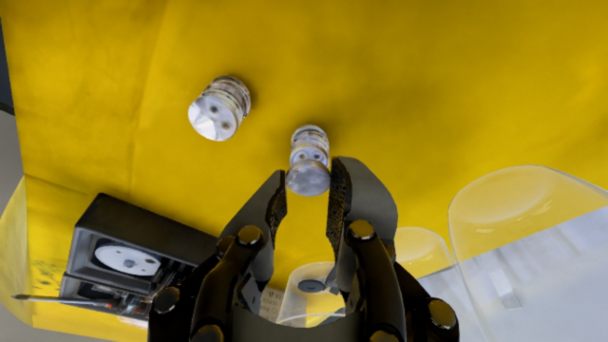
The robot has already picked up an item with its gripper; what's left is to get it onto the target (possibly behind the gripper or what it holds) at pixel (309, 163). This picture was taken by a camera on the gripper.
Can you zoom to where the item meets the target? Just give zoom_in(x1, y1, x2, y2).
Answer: zoom_in(270, 110, 370, 210)
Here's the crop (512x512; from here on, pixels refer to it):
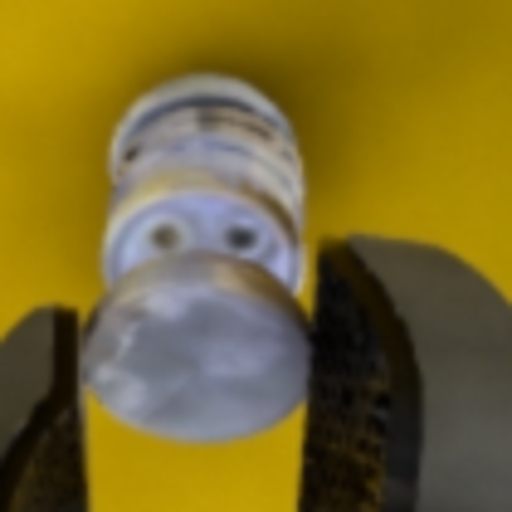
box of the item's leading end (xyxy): [97, 249, 304, 397]
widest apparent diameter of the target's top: 206 px
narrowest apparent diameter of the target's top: 157 px
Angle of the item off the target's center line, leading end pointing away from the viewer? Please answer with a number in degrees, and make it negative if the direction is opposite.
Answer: -1.7
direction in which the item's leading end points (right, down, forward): [0.05, -0.69, 0.72]
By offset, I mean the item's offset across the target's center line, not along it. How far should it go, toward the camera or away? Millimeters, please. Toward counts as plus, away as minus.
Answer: -5.8 mm
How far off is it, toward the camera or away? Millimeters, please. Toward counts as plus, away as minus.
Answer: +5.8 mm
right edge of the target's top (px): (306, 273)
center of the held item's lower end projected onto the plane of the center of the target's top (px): (202, 234)
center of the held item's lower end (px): (200, 327)
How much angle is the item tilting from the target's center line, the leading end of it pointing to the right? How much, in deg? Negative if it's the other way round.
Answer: 0.8
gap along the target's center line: 16.8 mm
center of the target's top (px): (202, 271)
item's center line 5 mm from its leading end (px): (199, 359)
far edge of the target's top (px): (201, 346)
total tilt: 1.9 degrees
